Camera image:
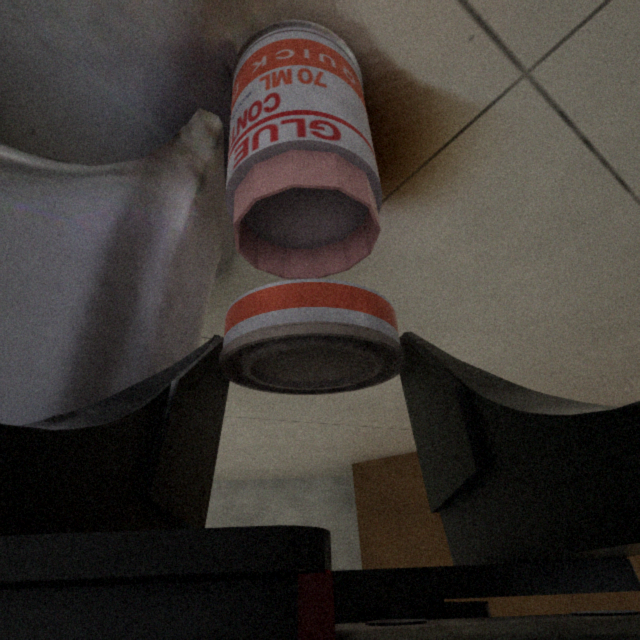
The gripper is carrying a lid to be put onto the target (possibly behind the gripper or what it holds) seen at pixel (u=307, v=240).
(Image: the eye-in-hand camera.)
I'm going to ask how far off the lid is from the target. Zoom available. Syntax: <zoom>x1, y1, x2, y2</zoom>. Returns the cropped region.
<zoom>160, 80, 520, 440</zoom>
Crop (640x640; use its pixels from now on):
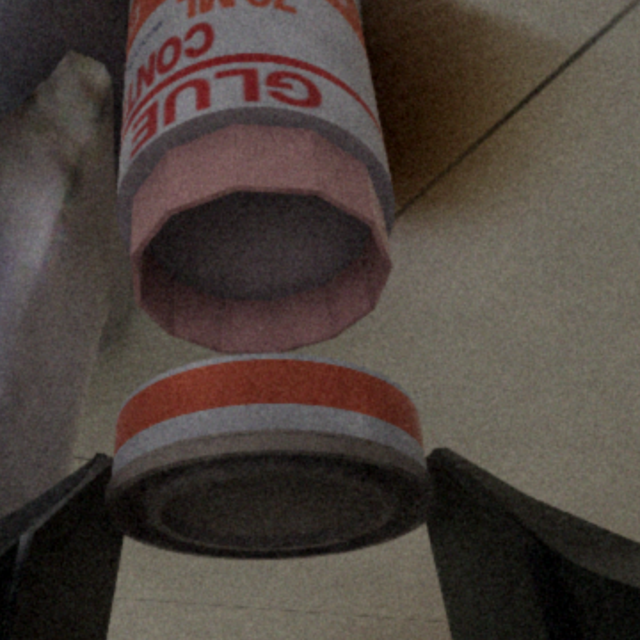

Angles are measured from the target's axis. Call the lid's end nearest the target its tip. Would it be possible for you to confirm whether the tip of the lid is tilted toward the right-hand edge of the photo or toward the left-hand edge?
It is tilted toward the right-hand edge.

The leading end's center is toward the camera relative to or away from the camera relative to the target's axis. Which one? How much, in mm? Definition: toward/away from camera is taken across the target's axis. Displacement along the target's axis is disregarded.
away, 11.5 mm

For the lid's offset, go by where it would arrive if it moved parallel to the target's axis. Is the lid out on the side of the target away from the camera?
Yes

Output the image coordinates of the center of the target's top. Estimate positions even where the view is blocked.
(261, 284)

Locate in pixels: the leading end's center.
(270, 433)

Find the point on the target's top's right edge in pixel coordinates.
(391, 277)

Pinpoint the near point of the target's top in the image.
(255, 184)

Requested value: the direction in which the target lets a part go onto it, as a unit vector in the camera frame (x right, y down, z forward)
[-0.07, -0.89, 0.45]

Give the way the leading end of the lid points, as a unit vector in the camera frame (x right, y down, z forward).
[-0.04, -0.90, 0.44]

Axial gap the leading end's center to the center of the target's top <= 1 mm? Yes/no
no

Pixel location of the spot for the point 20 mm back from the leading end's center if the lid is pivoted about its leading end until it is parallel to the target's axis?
(275, 517)

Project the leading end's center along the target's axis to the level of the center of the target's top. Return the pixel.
(262, 314)
